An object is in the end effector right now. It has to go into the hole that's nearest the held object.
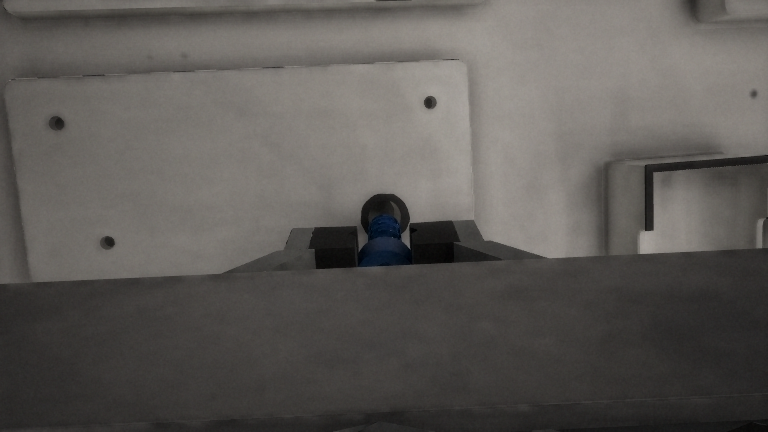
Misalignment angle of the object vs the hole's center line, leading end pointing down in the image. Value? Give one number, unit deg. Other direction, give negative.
-13.1
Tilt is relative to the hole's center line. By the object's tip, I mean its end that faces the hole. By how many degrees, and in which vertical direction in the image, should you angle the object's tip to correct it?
13.1° down
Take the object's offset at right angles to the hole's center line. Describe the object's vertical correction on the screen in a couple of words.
Move it up
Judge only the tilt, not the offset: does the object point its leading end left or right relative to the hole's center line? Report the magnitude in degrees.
9.7° right
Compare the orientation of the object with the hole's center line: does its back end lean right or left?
left
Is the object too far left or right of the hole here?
left
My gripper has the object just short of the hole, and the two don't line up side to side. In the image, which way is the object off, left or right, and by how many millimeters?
Left, 1 mm
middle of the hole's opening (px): (385, 217)
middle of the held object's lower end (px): (384, 228)
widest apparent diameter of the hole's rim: 34 px
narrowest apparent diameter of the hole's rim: 33 px
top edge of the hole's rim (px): (385, 200)
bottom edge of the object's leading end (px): (384, 243)
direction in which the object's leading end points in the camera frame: [0.00, -0.34, 0.94]
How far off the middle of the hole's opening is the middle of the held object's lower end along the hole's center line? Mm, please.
Hard to tell from nearly end-on: about 0 to 8 mm. A look from the side would settle it.
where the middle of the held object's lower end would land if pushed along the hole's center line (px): (381, 226)
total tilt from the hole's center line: 16.4°
